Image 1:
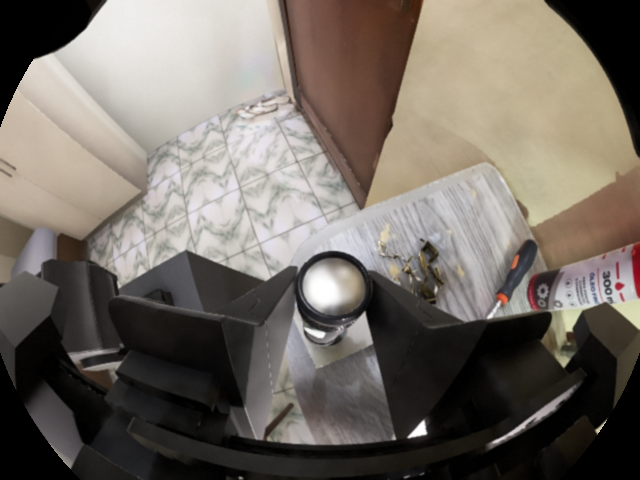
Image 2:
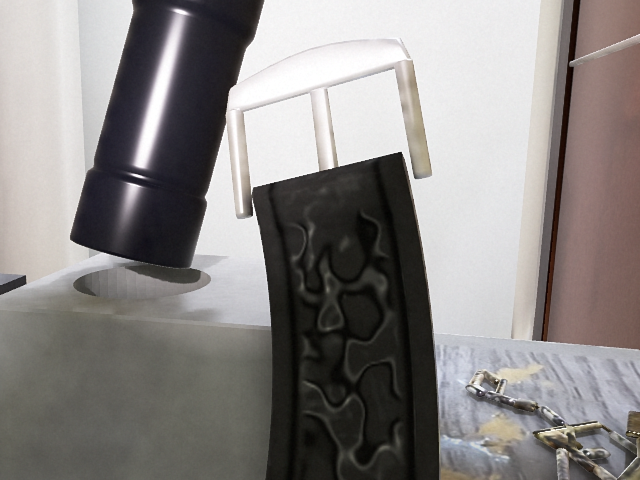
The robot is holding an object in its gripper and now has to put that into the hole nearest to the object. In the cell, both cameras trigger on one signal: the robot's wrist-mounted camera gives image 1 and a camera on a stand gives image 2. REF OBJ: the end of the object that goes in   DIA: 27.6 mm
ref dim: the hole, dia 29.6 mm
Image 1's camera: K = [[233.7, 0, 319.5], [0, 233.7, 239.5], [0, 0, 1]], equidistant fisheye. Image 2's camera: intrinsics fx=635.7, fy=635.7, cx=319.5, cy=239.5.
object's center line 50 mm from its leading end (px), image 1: [325, 315]
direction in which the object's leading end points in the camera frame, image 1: [-0.05, 0.53, 0.85]
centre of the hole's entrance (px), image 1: [329, 332]
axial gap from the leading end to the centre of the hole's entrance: 5 mm
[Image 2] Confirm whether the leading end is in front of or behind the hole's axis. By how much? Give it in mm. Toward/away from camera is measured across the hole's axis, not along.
behind, 6 mm
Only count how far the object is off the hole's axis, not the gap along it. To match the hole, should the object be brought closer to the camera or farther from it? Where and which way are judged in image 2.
Closer
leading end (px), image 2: [131, 254]
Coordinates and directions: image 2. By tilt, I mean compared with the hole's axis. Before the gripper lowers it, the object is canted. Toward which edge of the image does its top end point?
Right
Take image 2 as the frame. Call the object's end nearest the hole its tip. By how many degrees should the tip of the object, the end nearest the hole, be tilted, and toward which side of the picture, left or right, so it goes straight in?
16° to the right
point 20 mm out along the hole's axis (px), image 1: [328, 335]
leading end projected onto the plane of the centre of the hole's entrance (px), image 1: [321, 329]
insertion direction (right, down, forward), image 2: [-0.03, 0.98, 0.19]
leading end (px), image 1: [320, 330]
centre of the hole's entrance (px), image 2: [144, 280]
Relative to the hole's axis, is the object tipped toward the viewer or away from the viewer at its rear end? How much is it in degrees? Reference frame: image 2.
away, 7°
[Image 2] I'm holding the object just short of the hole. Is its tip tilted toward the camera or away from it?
Toward the camera.
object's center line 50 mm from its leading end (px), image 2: [187, 44]
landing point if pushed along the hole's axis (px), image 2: [131, 274]
